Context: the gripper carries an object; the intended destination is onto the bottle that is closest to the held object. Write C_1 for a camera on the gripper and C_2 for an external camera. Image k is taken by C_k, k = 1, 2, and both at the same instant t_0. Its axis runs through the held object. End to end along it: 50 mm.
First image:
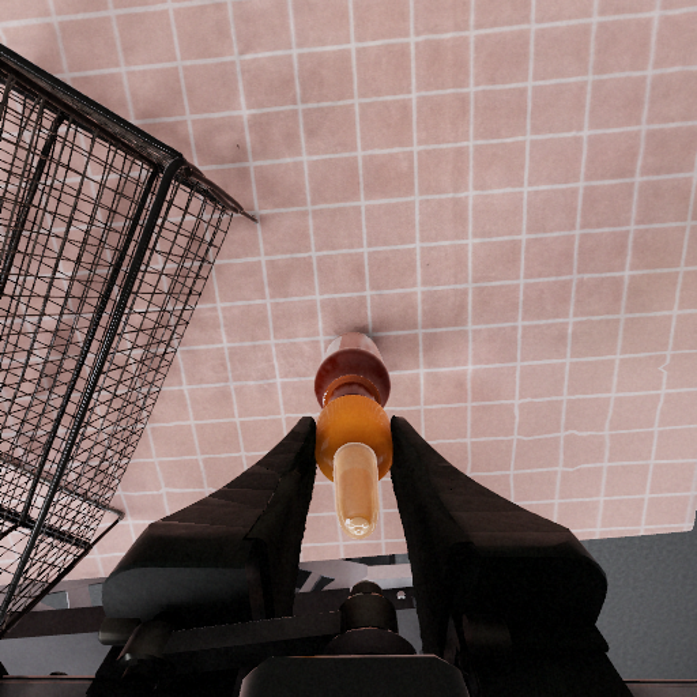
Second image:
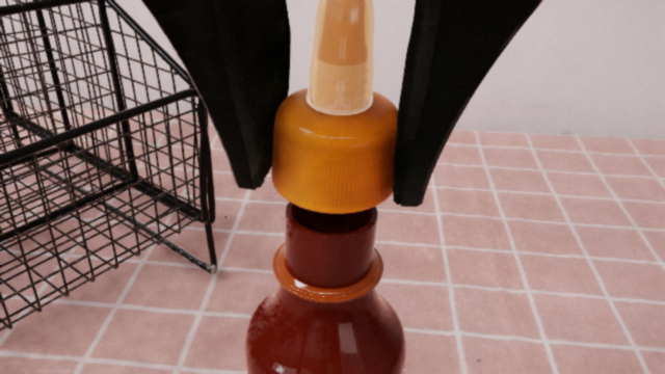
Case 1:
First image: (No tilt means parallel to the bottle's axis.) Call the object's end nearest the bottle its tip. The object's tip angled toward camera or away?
toward
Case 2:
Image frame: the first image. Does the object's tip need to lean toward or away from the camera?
It needs to lean away from the camera.
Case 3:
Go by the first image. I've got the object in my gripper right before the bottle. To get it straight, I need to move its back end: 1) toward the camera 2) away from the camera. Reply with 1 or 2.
1
